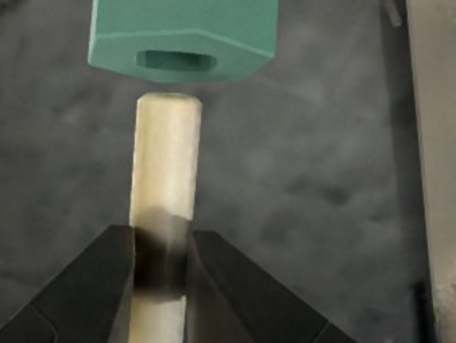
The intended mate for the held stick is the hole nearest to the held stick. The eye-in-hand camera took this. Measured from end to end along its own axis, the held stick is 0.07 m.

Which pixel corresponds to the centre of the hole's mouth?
[175, 61]
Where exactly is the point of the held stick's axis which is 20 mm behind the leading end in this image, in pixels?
[161, 210]
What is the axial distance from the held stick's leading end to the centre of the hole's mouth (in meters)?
0.0039
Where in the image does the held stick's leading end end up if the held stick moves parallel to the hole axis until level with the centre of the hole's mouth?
[172, 71]
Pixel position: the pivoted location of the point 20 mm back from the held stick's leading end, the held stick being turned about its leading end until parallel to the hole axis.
[161, 214]
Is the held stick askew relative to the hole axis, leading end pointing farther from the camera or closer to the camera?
closer
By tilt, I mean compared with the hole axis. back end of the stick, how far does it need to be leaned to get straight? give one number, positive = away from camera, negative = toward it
-16°
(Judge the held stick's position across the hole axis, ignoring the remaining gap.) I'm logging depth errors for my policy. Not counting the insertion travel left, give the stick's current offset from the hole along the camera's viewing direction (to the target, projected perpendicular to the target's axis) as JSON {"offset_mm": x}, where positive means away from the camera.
{"offset_mm": 6.4}
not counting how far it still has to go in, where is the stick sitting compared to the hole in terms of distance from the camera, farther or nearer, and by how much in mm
farther, 6.4 mm
